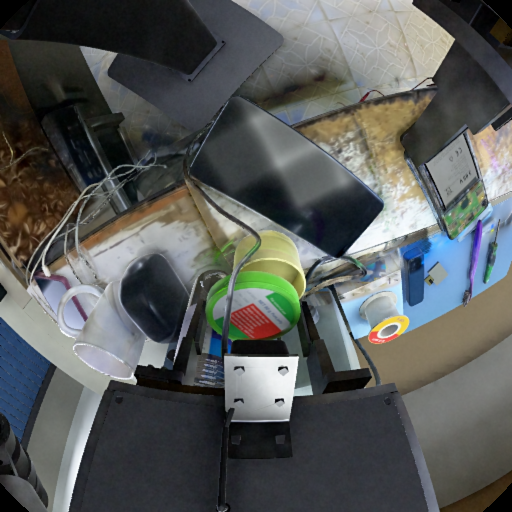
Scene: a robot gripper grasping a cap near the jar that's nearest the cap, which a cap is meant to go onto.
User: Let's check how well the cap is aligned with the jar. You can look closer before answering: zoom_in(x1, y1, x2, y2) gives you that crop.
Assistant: zoom_in(170, 160, 390, 380)
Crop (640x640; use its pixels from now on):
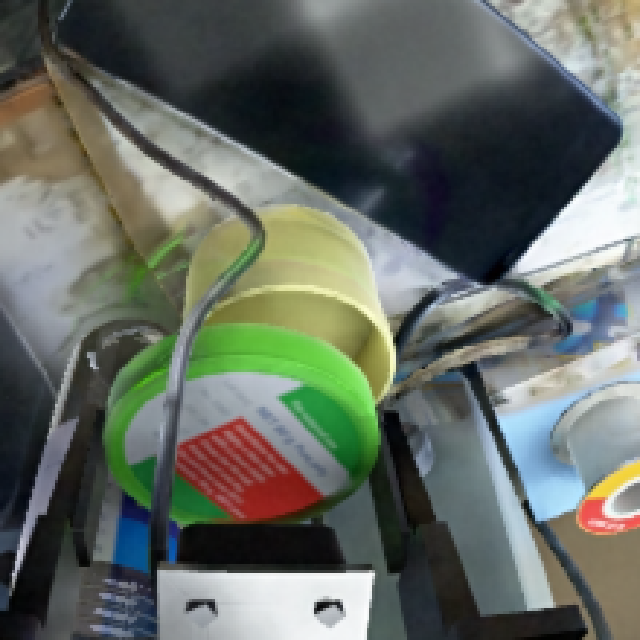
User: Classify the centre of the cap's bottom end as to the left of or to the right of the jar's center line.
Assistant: left
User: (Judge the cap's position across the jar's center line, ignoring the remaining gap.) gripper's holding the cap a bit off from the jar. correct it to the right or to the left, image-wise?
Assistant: to the right
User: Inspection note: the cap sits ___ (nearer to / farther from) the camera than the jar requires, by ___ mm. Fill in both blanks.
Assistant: Nearer to, 4 mm
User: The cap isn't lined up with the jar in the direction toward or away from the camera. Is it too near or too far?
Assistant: Too near
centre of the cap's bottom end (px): (240, 423)
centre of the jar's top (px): (285, 373)
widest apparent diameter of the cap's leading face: 268 px
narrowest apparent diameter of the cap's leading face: 178 px
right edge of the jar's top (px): (395, 370)
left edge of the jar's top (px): (175, 375)
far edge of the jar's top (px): (285, 444)
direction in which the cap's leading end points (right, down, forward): [-0.01, -0.60, 0.80]
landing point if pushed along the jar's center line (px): (241, 364)
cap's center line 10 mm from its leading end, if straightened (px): (240, 453)
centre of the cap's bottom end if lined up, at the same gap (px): (289, 432)
